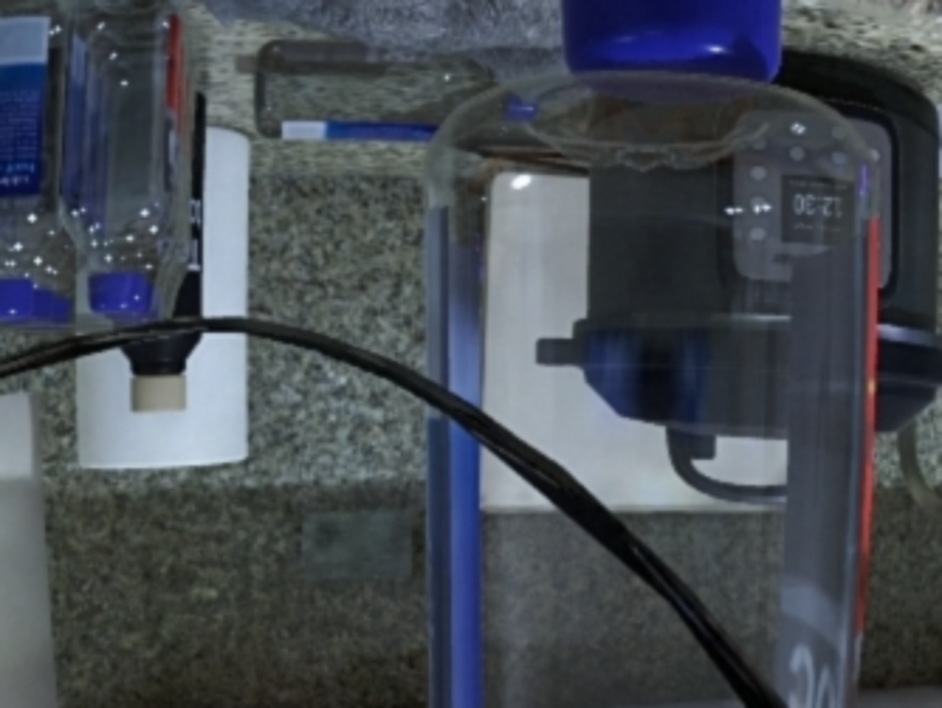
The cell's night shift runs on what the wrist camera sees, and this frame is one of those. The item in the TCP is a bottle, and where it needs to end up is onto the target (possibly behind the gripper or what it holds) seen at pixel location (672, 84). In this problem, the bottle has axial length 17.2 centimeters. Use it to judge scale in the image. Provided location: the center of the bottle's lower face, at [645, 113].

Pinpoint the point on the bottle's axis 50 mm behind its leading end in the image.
[644, 449]
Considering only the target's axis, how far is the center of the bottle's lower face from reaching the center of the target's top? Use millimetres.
3.0 mm
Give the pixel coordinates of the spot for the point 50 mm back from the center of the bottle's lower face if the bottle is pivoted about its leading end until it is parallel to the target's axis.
[639, 449]
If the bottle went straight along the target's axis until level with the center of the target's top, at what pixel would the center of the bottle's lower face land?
[645, 94]
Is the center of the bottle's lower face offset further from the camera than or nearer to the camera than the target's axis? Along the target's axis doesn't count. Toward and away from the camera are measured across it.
Further
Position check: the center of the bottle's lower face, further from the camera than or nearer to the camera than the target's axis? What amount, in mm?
Further, 5.7 mm
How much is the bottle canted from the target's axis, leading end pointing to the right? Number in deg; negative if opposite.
-1
